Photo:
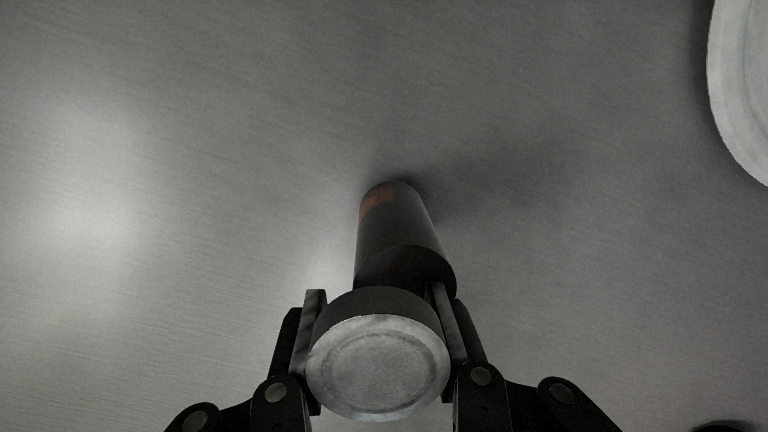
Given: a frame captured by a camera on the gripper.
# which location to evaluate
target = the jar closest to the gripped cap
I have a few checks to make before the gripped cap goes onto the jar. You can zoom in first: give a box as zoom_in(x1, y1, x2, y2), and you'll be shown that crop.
zoom_in(200, 152, 480, 432)
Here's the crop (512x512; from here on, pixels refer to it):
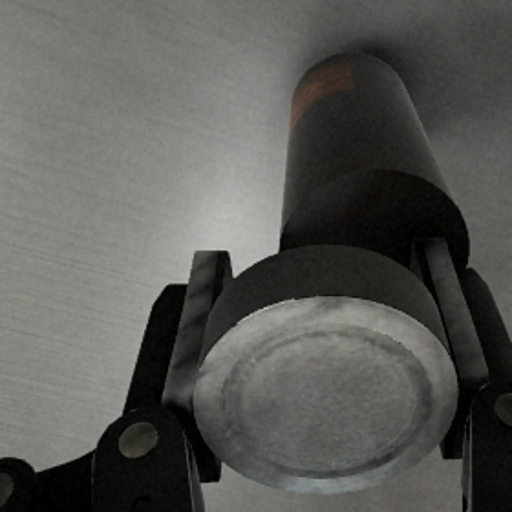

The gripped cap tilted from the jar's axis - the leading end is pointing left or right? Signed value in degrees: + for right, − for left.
0

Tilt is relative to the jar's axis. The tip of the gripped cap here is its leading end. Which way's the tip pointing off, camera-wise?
Toward the camera.

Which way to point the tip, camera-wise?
Away from the camera.

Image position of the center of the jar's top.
(374, 255)

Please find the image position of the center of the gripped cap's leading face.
(324, 343)

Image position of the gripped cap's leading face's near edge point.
(311, 245)

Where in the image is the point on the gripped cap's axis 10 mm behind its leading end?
(326, 390)

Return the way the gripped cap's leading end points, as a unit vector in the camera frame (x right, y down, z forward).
[-0.05, -0.41, 0.91]

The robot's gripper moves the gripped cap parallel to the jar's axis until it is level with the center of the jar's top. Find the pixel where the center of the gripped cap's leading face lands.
(321, 257)
